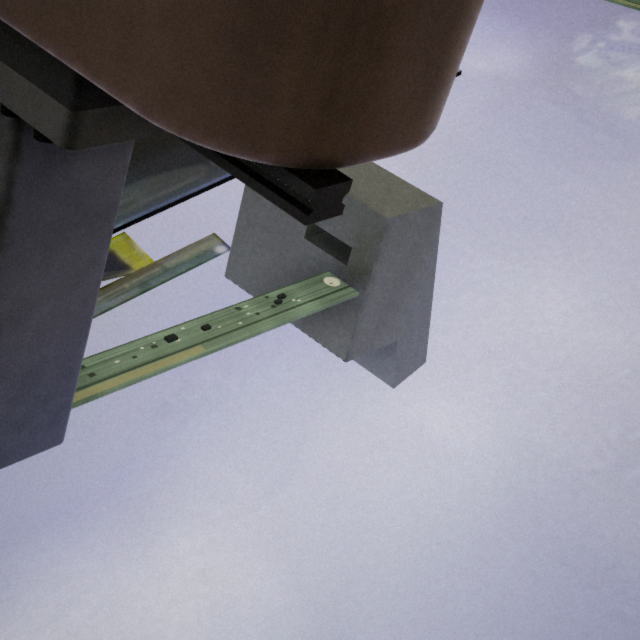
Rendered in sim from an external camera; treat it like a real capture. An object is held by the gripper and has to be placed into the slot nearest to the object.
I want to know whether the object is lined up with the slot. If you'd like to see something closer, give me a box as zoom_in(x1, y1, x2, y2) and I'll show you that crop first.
zoom_in(210, 180, 430, 400)
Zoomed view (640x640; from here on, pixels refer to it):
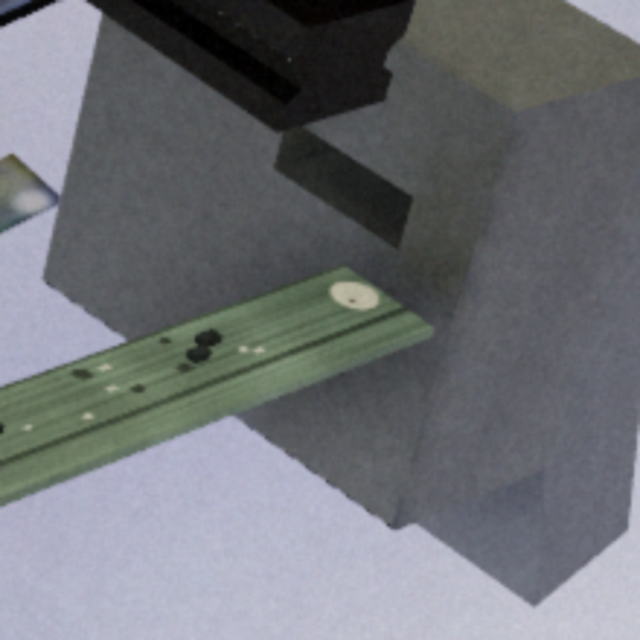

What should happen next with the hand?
Move the object 1.21 cm toward the top of the picture and 0.35 cm to the far side. Then slide it straight in.
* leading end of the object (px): (387, 299)
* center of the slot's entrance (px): (342, 182)
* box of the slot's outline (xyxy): [273, 116, 413, 250]
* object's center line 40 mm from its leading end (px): (96, 409)
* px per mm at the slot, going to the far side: 7.5
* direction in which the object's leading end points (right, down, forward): [0.65, -0.26, 0.71]
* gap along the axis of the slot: 0.27 cm
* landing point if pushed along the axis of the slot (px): (404, 294)
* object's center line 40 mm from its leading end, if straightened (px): (93, 399)
